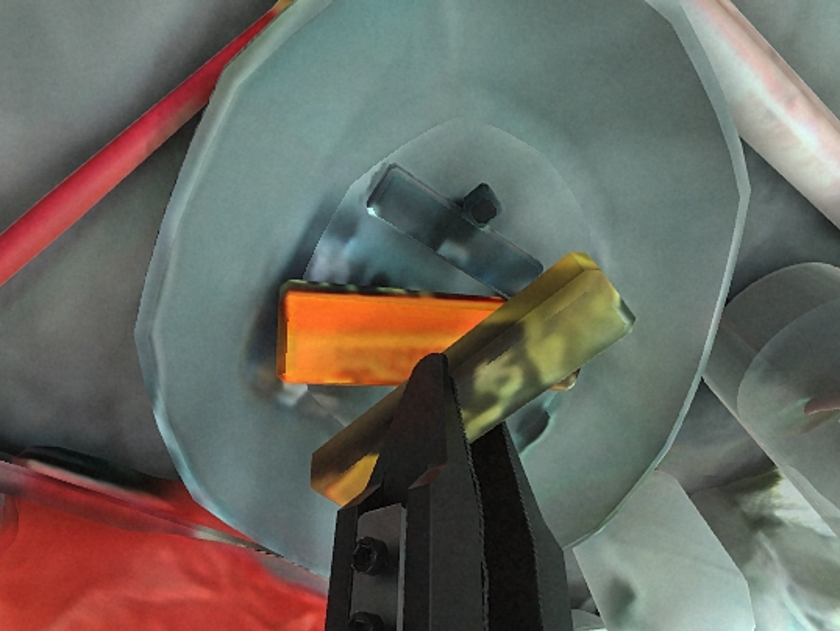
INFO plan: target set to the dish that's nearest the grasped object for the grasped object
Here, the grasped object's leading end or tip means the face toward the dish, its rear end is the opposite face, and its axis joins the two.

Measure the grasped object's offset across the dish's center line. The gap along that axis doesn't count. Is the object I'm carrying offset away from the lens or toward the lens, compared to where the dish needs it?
It's offset toward the lens.
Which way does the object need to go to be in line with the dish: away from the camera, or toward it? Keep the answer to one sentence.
It needs to go away from the camera.
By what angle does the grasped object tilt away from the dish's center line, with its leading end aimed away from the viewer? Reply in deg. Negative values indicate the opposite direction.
-1
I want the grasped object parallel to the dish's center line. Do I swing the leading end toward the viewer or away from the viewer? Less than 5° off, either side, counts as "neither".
neither
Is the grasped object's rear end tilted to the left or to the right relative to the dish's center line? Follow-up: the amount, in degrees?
Left, 1°
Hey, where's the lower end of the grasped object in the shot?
(455, 386)
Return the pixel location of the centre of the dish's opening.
(465, 379)
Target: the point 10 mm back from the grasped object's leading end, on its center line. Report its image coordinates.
(463, 417)
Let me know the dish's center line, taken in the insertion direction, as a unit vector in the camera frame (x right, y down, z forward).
[-0.15, -0.58, 0.80]
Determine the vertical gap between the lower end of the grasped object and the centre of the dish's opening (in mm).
8 mm
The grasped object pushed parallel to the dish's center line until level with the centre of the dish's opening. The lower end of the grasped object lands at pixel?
(448, 364)
